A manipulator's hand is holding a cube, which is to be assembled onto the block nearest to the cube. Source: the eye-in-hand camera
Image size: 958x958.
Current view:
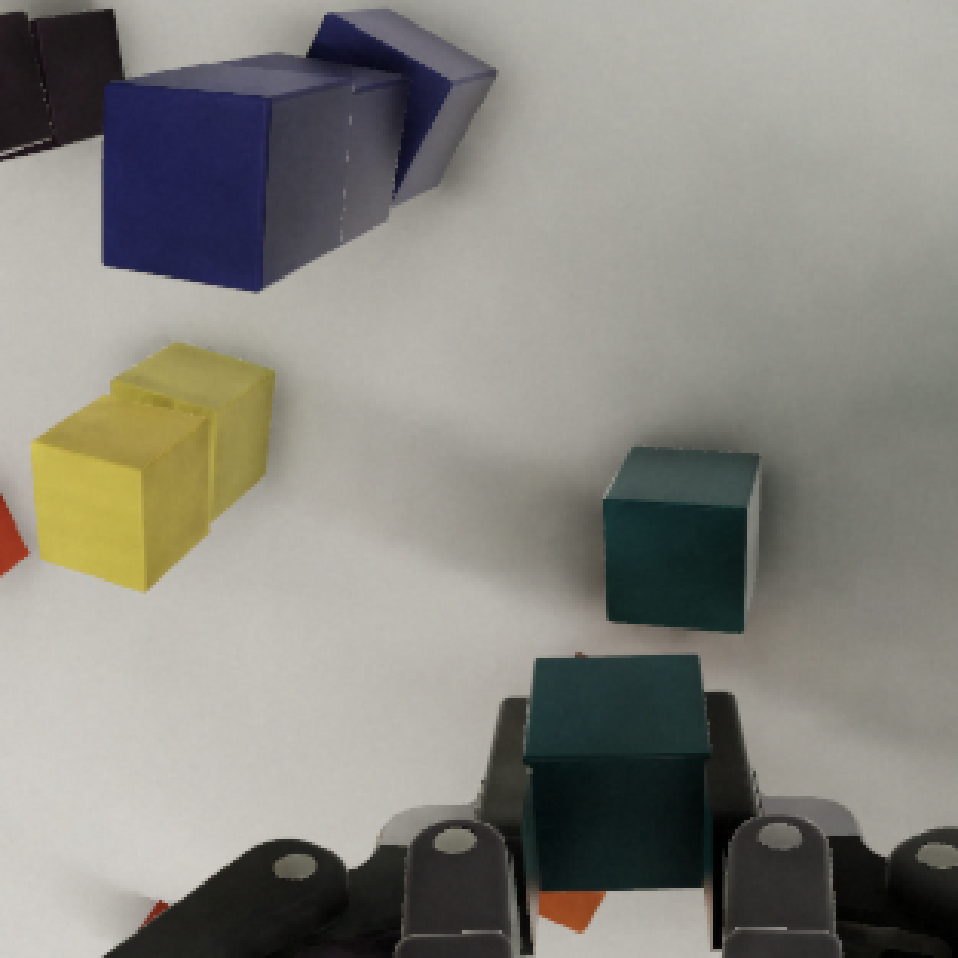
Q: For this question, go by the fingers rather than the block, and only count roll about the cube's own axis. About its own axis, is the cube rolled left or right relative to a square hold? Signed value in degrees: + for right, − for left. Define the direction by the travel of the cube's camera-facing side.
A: -0.9
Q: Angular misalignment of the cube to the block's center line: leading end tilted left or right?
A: Left
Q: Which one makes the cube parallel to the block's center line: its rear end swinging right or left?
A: Left
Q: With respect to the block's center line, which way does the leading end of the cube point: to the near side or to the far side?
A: Far side
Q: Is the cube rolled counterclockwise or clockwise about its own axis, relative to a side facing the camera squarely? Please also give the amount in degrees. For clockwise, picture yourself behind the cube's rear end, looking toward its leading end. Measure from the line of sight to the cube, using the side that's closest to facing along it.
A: Counterclockwise, 1.4°
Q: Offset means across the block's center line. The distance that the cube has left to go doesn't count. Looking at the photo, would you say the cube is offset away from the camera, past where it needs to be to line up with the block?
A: Yes
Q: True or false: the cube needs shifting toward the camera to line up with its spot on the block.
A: True
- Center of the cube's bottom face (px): (618, 721)
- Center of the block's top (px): (673, 568)
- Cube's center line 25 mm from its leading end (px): (619, 825)
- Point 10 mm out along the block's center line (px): (664, 596)
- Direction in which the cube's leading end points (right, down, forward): [-0.03, -0.45, 0.89]
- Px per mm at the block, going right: 5.6
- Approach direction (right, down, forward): [0.18, -0.45, 0.88]
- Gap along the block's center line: 34 mm
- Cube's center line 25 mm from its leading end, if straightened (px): (582, 824)
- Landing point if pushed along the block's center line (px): (656, 612)
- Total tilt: 12.0°
